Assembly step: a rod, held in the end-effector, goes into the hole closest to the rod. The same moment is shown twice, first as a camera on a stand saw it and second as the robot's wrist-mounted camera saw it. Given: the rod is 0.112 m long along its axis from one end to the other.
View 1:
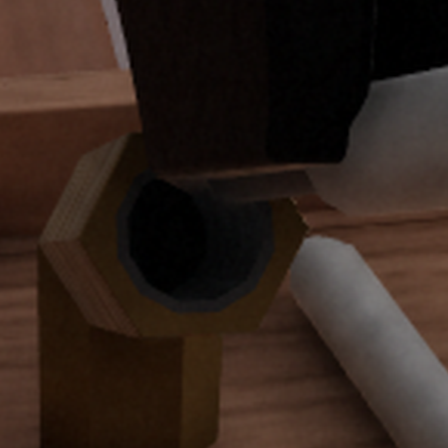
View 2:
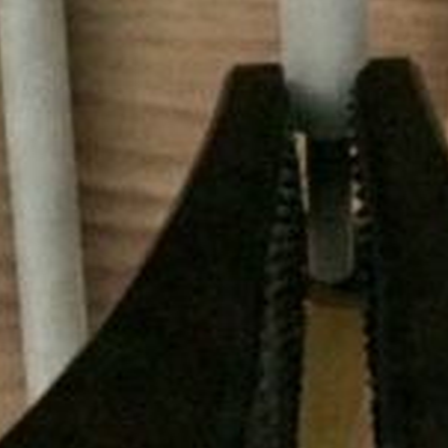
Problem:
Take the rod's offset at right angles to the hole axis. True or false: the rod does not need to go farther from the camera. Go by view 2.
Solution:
False

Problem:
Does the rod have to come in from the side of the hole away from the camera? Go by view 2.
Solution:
No

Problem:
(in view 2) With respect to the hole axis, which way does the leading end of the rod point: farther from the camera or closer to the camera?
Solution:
Farther

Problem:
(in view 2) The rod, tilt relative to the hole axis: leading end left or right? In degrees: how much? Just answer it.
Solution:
12° right

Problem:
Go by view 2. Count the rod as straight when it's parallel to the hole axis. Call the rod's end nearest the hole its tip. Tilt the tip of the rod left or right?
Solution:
Left
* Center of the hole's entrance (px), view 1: (195, 233)
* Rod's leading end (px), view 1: (234, 170)
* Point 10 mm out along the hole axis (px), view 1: (215, 231)
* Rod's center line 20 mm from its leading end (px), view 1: (347, 154)
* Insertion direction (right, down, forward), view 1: [-0.15, -0.13, 0.98]
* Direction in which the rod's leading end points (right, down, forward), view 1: [-0.36, -0.11, 0.93]
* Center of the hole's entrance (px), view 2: (349, 259)
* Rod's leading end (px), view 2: (331, 268)
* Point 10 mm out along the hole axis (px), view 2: (369, 195)
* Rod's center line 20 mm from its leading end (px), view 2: (327, 129)
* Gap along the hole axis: 2.8 mm
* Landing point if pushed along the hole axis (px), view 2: (326, 285)
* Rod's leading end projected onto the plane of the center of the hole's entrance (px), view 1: (228, 171)

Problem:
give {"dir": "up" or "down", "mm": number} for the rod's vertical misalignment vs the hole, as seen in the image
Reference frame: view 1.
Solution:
{"dir": "up", "mm": 4.5}
